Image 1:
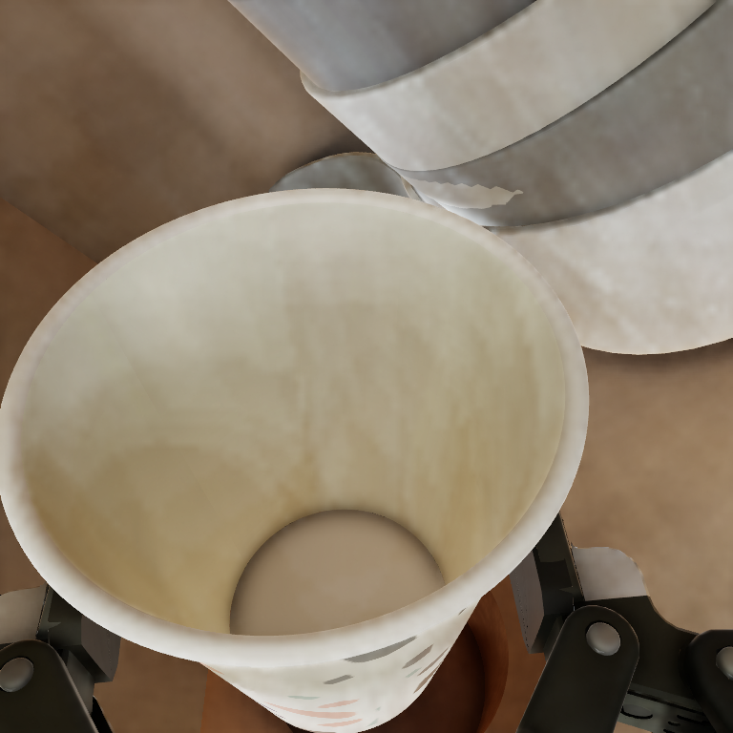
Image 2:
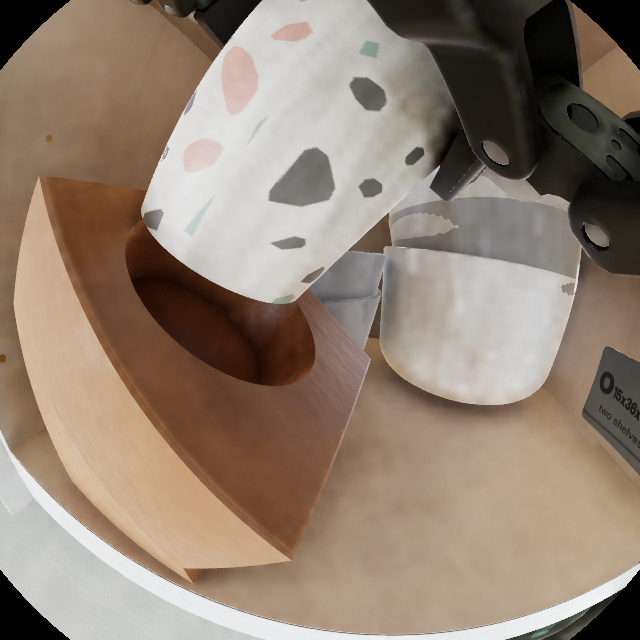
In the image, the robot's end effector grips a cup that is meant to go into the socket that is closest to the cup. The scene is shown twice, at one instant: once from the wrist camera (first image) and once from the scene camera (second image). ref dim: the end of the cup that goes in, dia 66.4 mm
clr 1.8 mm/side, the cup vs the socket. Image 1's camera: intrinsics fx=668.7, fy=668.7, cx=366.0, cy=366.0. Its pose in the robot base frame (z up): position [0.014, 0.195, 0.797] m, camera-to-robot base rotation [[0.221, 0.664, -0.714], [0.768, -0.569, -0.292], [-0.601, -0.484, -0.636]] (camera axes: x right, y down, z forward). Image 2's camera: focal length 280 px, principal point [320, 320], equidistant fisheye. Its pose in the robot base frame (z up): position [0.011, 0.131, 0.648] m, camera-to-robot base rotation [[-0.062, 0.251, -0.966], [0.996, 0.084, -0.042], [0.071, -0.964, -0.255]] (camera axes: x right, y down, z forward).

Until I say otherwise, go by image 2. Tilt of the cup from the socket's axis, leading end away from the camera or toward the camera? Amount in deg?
toward, 2°
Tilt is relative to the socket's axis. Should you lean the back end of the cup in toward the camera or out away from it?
toward
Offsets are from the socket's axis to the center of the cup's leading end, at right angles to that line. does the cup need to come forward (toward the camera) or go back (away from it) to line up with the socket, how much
forward, 9 mm
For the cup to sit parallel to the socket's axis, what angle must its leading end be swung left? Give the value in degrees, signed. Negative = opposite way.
6
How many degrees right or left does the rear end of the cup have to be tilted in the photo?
6° right.
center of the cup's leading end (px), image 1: [340, 616]
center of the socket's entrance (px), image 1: [387, 637]
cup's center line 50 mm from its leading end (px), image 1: [327, 536]
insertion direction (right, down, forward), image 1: [-0.08, 0.65, 0.75]
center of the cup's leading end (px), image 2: [225, 243]
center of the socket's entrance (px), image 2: [232, 286]
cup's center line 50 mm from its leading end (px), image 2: [321, 116]
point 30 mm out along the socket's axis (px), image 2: [298, 212]
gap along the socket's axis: 6 mm
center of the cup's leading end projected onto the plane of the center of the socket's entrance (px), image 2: [215, 256]
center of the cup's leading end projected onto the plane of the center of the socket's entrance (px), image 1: [339, 624]
